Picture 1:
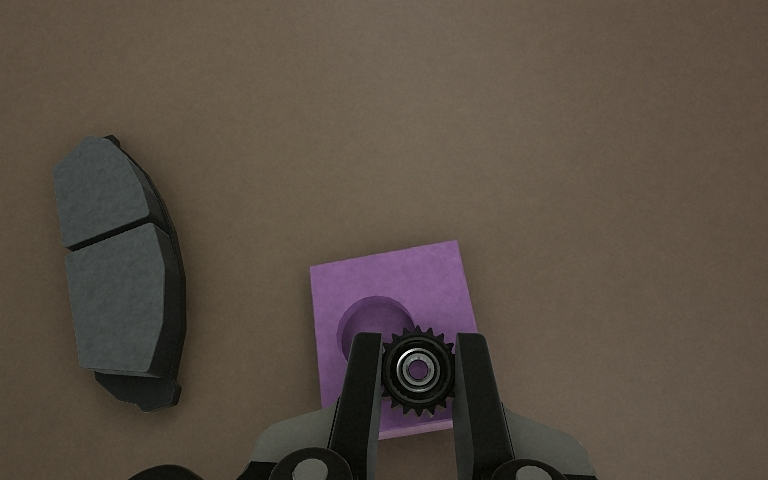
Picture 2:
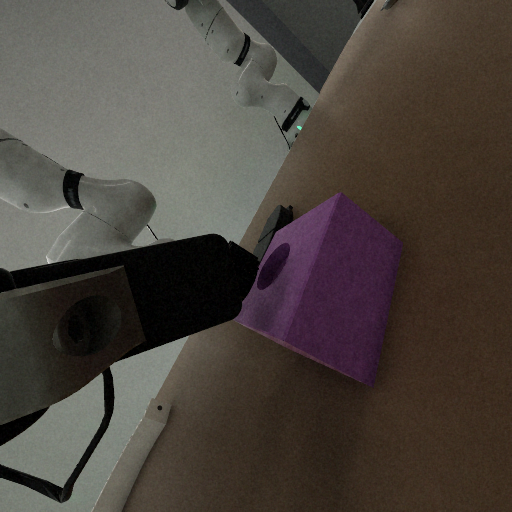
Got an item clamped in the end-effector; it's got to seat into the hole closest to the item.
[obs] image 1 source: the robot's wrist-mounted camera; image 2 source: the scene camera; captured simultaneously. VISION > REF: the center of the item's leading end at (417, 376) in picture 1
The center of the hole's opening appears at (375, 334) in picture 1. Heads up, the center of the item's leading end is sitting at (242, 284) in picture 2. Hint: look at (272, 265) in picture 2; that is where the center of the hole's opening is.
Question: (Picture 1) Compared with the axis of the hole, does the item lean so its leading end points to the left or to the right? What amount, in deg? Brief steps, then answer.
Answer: Leading end at (417, 376)
10 mm back along its center line: (418, 369)
If it were straight, that would be at (414, 369)
The difference has a component of 3.7 px to the right
At about 4.45 px/mm, that's 3.7 / 4.45 = 0.8 mm
Its back end leans asin(0.8 / 10) = 5° that way, so its leading end points to the left
Answer: left, 5°

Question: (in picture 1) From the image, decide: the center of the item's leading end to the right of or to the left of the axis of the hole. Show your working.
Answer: Leading end at (417, 376), hole at (375, 334)
Gap along the axis ≈ 10.2 mm
Pushed straight in, it lands at (419, 382)
Its miss has a component of 43.5 px to the right
Scale that way ≈ 3.73 px/mm
Offset = 43.5 / 3.73 = 11.7 mm
Answer: right

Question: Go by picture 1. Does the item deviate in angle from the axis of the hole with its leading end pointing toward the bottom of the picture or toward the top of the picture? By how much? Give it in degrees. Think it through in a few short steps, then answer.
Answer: Leading end at (417, 376)
10 mm back along its center line: (418, 369)
If it were straight, that would be at (414, 369)
The difference has a component of 0.5 px toward the bottom of the picture
At about 4.53 px/mm, that's 0.5 / 4.53 = 0.1 mm
Its back end leans asin(0.1 / 10) = 1° that way, so its leading end points toward the top of the picture
Answer: up, 1°

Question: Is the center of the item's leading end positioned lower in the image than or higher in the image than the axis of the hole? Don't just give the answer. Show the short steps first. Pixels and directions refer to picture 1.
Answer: Leading end at (417, 376), hole at (375, 334)
Gap along the axis ≈ 10.2 mm
Pushed straight in, it lands at (419, 382)
Its miss has a component of 49.4 px toward the bottom of the picture
Scale that way ≈ 3.77 px/mm
Offset = 49.4 / 3.77 = 13.1 mm
Answer: lower

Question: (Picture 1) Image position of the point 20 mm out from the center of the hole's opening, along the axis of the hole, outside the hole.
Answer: (364, 314)

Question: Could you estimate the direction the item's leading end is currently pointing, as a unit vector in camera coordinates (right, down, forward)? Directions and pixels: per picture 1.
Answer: [0.04, 0.39, 0.92]

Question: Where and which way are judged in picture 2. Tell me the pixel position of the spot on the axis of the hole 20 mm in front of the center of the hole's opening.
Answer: (230, 239)

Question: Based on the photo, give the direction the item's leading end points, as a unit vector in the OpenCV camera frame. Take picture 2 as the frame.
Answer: [0.80, 0.51, 0.32]

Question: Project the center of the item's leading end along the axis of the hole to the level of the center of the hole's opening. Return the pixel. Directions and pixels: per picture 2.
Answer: (268, 299)
